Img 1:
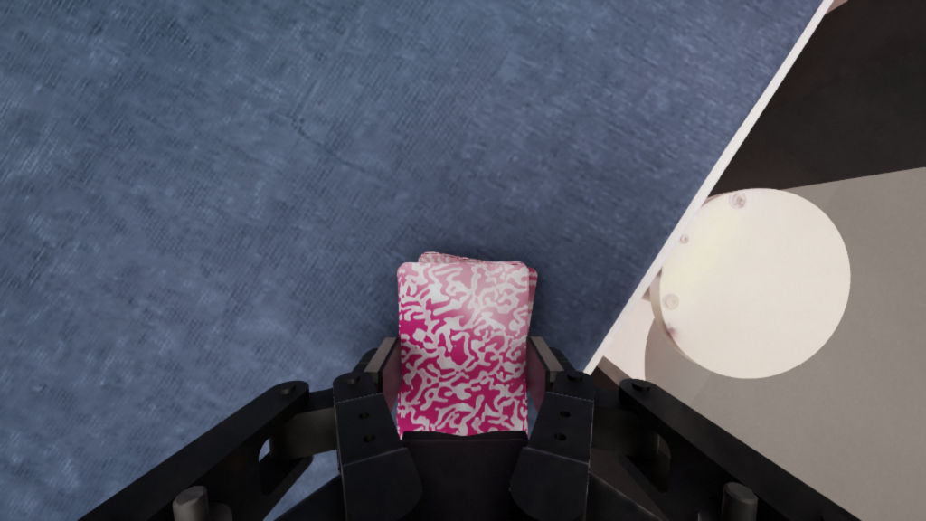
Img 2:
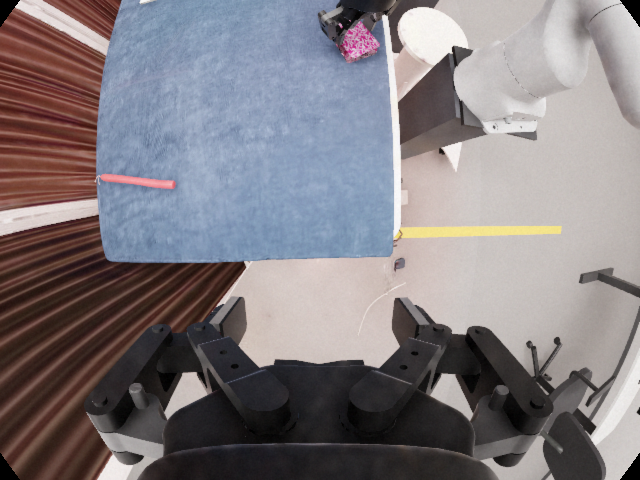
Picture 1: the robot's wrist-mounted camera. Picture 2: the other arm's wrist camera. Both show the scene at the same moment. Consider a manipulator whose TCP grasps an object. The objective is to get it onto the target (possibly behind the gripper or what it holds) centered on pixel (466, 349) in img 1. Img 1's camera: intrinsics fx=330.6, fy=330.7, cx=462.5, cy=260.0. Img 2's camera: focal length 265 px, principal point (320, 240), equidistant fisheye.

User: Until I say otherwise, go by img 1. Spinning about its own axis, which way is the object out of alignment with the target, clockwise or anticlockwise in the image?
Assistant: It's out anticlockwise.

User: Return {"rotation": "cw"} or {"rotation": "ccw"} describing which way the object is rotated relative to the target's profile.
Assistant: {"rotation": "ccw"}

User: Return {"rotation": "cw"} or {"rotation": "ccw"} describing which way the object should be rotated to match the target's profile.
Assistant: {"rotation": "cw"}
